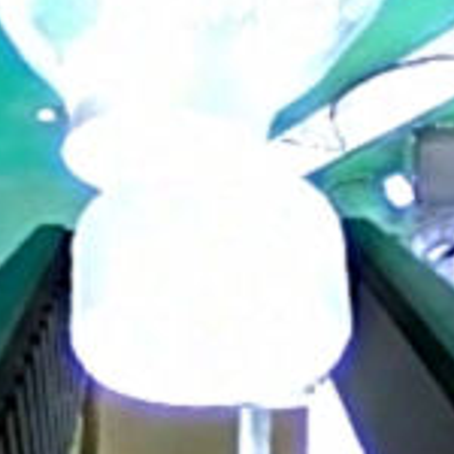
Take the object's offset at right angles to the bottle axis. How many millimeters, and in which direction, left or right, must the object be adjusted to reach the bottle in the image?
6.3 mm, left
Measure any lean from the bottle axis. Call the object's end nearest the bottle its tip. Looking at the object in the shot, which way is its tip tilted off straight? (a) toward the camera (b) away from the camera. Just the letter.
b
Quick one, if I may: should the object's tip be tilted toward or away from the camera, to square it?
Toward
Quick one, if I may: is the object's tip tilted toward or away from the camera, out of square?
Away
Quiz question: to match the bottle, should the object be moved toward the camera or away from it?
Away from it
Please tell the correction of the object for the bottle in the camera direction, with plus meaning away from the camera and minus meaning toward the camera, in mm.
+6.0 mm
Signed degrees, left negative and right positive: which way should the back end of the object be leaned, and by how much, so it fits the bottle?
-3°
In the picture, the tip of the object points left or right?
left
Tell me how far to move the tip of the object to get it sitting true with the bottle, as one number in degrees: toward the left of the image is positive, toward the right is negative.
-3°
